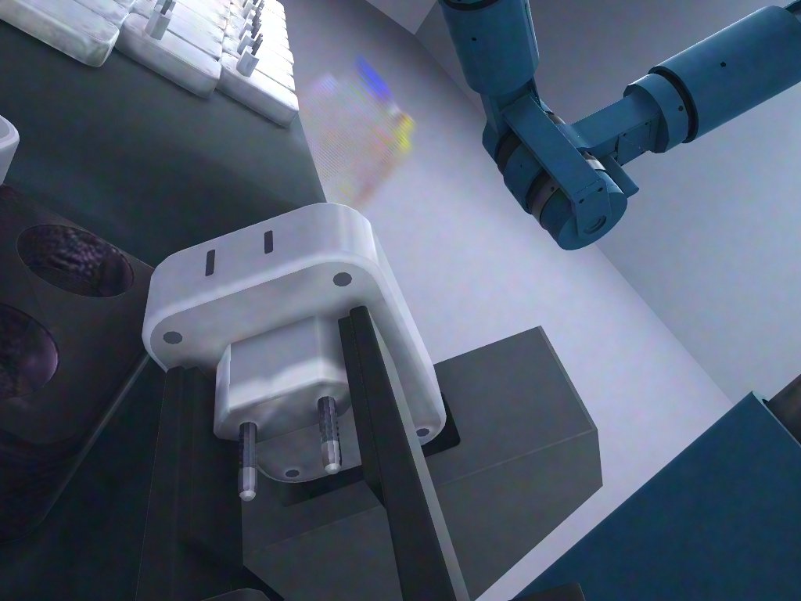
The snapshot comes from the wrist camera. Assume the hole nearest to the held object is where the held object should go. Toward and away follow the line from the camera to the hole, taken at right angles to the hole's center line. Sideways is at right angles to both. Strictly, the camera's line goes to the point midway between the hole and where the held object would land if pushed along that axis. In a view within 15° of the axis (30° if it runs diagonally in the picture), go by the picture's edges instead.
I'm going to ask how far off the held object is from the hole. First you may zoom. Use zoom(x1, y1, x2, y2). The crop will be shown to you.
zoom(260, 140, 630, 510)
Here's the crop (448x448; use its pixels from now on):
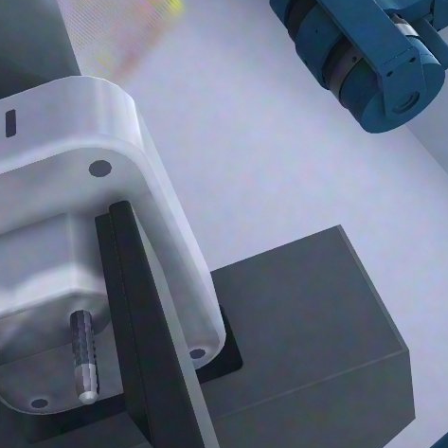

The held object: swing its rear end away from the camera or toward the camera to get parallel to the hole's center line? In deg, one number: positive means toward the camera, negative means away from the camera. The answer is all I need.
1

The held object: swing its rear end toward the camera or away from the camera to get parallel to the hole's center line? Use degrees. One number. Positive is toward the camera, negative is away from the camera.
1

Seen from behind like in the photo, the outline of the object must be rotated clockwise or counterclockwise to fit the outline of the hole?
counterclockwise

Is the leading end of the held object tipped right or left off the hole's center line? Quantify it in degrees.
1° right

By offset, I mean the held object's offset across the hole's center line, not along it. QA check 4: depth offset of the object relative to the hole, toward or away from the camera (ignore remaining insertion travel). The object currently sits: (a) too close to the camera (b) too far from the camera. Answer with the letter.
b

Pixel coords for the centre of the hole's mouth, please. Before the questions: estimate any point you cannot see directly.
[127, 371]

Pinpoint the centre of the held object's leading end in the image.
[123, 360]

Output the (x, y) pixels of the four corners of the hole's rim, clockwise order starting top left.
[19, 374], [221, 300], [245, 368], [26, 447]

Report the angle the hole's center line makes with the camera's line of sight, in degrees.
35

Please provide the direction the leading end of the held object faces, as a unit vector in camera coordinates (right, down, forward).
[0.29, 0.65, 0.70]

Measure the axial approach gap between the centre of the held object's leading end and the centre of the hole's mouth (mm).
3

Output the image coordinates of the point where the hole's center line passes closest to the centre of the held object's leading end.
[124, 366]

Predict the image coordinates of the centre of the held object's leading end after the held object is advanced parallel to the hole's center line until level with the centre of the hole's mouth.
[126, 365]
